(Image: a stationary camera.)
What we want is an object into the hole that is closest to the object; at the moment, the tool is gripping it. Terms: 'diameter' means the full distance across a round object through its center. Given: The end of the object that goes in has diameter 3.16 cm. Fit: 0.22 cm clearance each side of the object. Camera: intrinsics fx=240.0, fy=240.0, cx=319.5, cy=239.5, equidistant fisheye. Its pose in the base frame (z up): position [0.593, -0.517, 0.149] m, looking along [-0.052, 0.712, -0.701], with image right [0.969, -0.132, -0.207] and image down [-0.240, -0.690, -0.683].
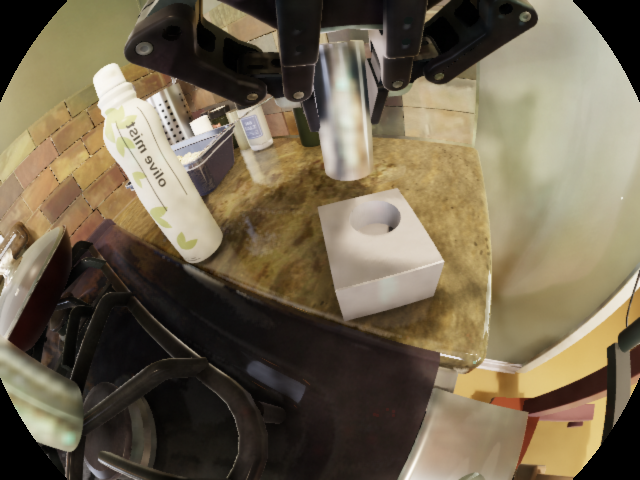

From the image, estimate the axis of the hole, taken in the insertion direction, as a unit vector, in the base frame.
[0.00, 0.00, -1.00]
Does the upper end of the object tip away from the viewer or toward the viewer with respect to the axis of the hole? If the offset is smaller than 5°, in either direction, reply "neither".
neither
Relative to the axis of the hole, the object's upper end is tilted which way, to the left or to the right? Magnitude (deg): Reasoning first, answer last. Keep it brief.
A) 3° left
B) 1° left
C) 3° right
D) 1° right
Bottom at [349, 168]
50 mm back along its center line: [340, 92]
If it were straight, that would be at [335, 93]
The difference has a component of 4.5 px to the right
At about 1.82 px/mm, that's 4.5 / 1.82 = 2.5 mm
Its upper end leans asin(2.5 / 50) = 3° that way, so its bottom points to the left
=> C
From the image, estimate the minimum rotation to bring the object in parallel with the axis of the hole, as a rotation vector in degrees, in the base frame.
[1, -3, 0]
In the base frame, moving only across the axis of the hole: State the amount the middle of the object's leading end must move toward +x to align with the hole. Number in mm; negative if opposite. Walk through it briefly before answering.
Move to the right ≈ 13.1 mm, along [0.98, -0.20, 0.00]
Move away from the viewer ≈ -12.2 mm, along [0.20, 0.98, 0.00]
x: 13.1 × 0.98 + -12.2 × 0.2 = 10.4 mm
=> 10.4
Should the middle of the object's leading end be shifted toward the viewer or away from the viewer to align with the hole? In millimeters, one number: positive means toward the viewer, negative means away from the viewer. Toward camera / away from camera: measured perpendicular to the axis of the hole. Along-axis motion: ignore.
12.2
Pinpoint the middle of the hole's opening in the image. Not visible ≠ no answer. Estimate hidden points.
[374, 216]
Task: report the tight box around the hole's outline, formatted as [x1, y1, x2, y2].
[349, 200, 400, 235]
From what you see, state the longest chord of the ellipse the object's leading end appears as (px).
48
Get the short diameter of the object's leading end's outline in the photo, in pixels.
23
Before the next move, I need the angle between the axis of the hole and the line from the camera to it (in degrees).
49
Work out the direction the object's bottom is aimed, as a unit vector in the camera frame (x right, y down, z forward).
[0.16, 0.70, 0.70]
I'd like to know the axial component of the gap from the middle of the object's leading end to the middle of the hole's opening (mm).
32.4
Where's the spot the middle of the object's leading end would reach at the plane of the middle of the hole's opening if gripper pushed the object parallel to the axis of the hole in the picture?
[355, 207]
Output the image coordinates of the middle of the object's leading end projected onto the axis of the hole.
[371, 176]
